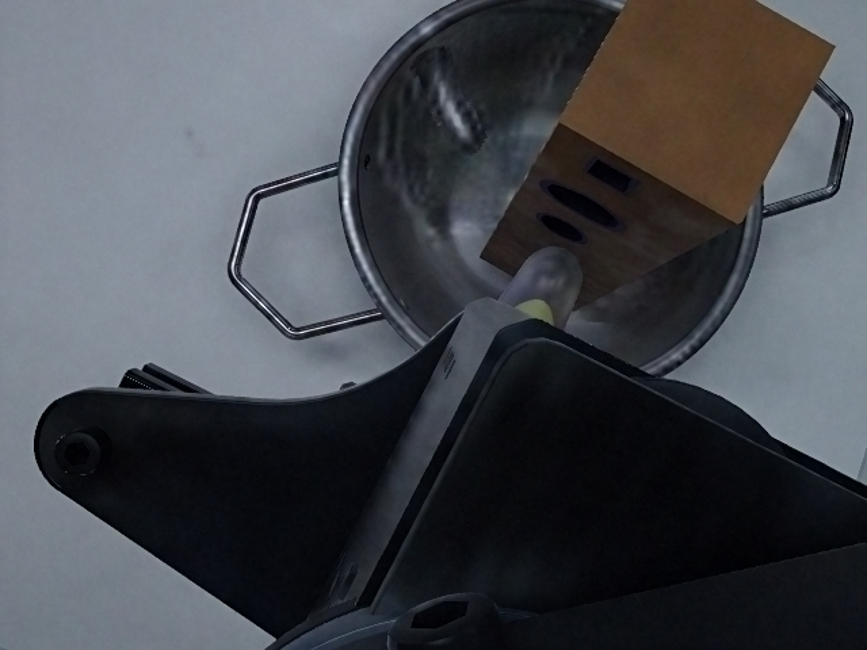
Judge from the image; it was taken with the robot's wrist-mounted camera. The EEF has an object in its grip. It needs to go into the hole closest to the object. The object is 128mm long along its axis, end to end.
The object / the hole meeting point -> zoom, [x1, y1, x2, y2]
[470, 120, 690, 340]
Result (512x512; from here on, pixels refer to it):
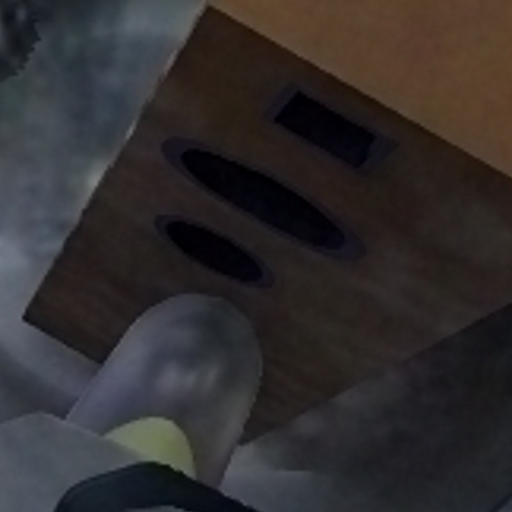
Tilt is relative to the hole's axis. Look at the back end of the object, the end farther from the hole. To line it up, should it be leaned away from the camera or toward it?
Toward it
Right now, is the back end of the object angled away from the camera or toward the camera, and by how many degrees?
Away from the camera, 22 degrees
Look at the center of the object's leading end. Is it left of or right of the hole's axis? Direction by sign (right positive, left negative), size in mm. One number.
1.3
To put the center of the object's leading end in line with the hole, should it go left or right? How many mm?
Left, 1.3 mm
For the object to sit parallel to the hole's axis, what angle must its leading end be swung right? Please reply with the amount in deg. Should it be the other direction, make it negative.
-1
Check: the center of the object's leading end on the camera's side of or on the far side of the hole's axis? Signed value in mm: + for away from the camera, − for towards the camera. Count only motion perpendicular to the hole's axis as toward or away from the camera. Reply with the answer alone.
5.0
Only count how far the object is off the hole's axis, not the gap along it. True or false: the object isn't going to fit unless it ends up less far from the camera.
True
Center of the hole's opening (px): (263, 198)
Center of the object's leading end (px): (227, 300)
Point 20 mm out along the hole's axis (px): (130, 435)
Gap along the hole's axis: 6.5 mm
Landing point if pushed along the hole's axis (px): (268, 226)
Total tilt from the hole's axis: 22°
